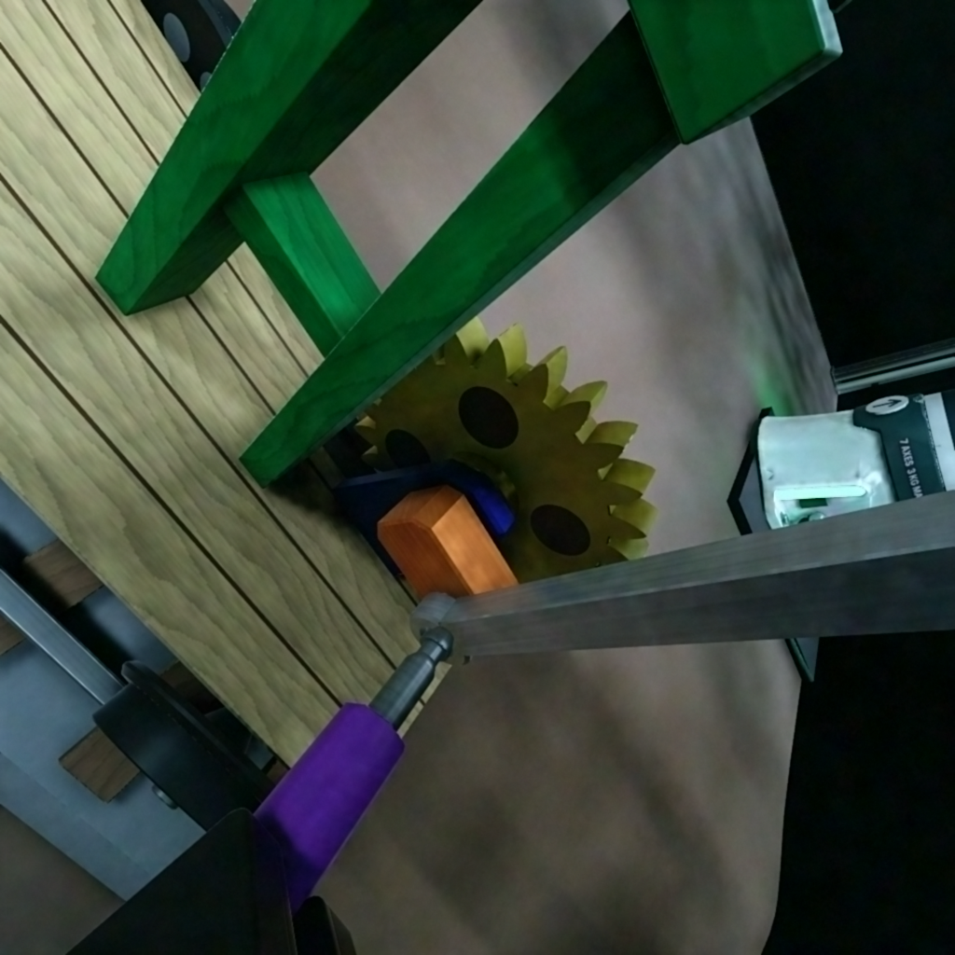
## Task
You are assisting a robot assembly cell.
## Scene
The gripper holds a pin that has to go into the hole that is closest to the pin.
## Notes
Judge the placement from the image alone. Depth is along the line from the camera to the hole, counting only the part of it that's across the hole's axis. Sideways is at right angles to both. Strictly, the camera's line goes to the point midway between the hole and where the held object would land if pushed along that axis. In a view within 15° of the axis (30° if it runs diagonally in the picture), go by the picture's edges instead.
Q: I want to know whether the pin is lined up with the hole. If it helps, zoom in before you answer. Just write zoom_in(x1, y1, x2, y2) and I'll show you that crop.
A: zoom_in(250, 480, 540, 770)
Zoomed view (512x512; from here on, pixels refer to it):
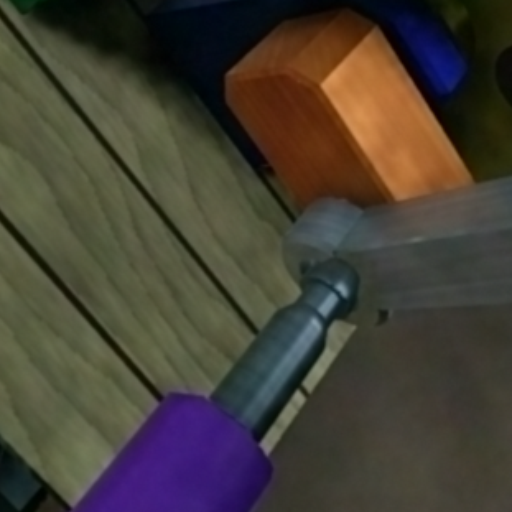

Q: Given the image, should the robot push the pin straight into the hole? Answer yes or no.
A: No. Tilt the pin's tail end 7 deg away from the viewer, pivoting on its leading end. Shift the pin 9.9 mm away from the viewer. Then guide it straight in.
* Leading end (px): [343, 271]
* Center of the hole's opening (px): [329, 285]
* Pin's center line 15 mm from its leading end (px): [254, 392]
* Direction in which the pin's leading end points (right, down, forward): [0.49, -0.49, 0.73]
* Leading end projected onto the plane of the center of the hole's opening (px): [354, 257]
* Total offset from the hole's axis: 9.9 mm
